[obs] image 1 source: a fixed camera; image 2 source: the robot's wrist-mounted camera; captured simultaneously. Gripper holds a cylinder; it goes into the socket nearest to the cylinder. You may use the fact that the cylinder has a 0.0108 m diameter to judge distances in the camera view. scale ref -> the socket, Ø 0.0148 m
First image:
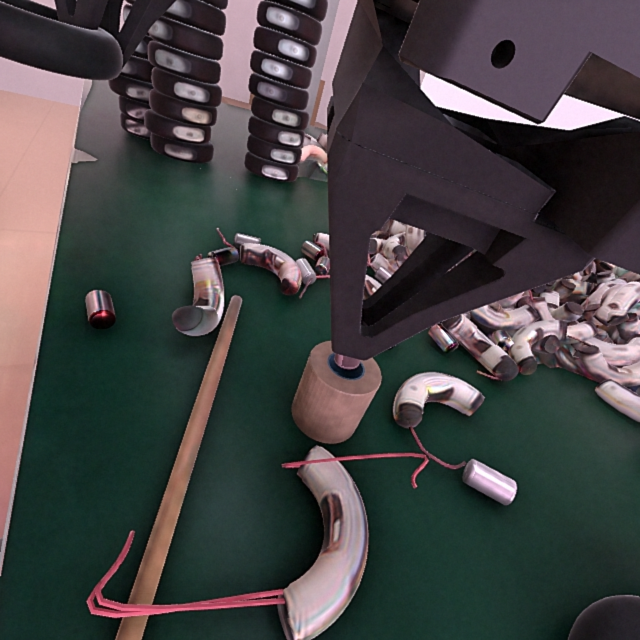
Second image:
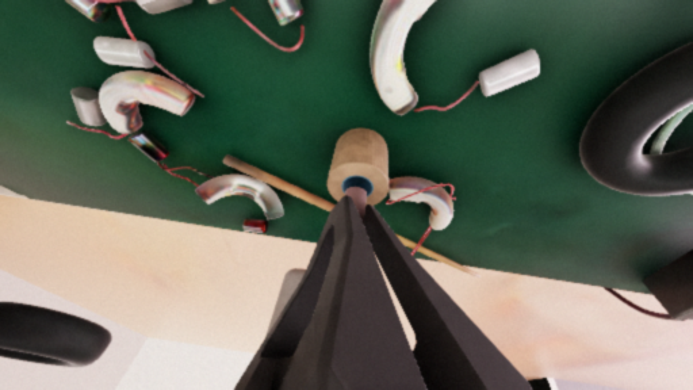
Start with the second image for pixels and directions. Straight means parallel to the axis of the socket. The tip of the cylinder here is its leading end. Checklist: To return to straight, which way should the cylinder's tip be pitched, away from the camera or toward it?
The tip should be pitched 11° away from the camera.

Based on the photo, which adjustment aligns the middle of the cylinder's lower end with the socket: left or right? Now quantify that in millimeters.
Right, 0.2 mm
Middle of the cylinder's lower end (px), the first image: (347, 360)
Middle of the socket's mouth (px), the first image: (346, 365)
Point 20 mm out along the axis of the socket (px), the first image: (362, 328)
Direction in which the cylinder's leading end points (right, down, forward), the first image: [-0.10, 0.77, 0.63]
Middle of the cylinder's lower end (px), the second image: (356, 192)
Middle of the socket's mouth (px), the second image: (357, 187)
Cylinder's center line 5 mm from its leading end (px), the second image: (355, 200)
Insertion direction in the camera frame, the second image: [0.11, -0.71, 0.70]
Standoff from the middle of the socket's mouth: 2.7 mm
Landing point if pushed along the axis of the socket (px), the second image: (356, 188)
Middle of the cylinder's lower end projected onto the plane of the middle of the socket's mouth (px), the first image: (344, 365)
